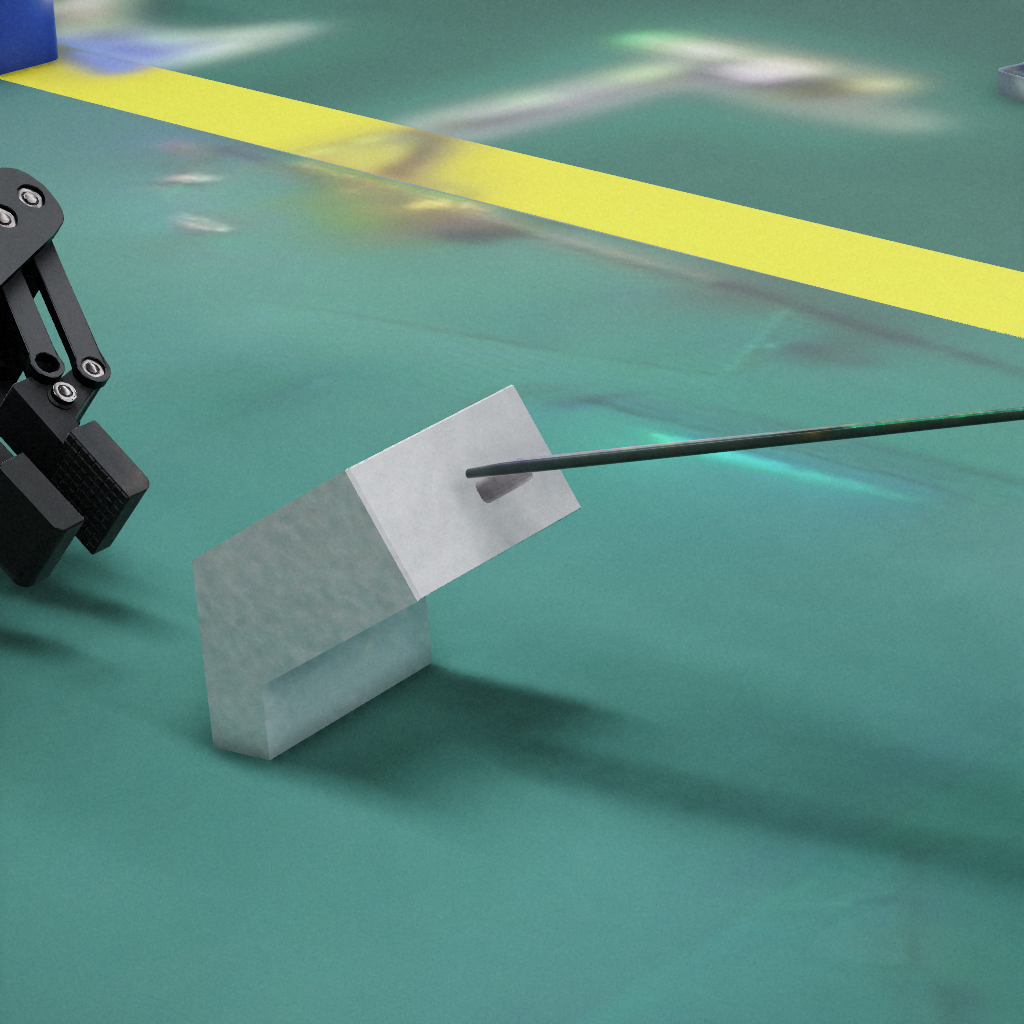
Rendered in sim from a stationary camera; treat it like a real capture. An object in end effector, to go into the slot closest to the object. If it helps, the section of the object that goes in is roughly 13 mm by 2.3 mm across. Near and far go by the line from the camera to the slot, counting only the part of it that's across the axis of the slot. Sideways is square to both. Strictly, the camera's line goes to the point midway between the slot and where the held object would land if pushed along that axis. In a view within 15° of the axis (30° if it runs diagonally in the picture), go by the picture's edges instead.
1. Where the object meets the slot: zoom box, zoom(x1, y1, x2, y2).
zoom(370, 240, 800, 670)
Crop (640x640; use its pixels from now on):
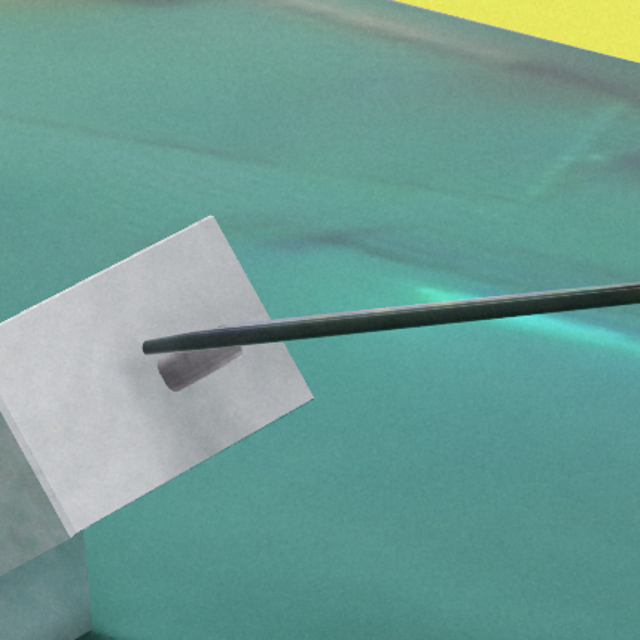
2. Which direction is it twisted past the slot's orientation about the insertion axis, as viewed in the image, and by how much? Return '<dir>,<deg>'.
clockwise,12
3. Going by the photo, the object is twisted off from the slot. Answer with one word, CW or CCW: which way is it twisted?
CW
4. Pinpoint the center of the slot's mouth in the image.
[200, 358]
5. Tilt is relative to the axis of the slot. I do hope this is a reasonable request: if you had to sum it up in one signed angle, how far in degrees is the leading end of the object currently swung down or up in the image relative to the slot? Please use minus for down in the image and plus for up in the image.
+19°
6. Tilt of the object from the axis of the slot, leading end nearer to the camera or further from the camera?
nearer
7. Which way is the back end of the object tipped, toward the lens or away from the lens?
Away from the lens
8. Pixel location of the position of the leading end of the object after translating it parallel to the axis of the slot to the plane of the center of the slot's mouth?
[137, 360]
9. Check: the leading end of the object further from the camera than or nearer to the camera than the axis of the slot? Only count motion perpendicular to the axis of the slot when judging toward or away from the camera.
nearer
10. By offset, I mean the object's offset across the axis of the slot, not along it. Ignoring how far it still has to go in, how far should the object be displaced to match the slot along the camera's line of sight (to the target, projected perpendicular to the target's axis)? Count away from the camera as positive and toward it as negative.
+10 mm
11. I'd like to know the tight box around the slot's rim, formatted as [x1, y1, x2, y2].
[153, 321, 246, 395]
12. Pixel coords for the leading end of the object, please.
[165, 344]
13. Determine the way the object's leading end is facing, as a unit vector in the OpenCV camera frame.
[-0.82, 0.08, 0.56]
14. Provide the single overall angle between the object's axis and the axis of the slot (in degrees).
20°
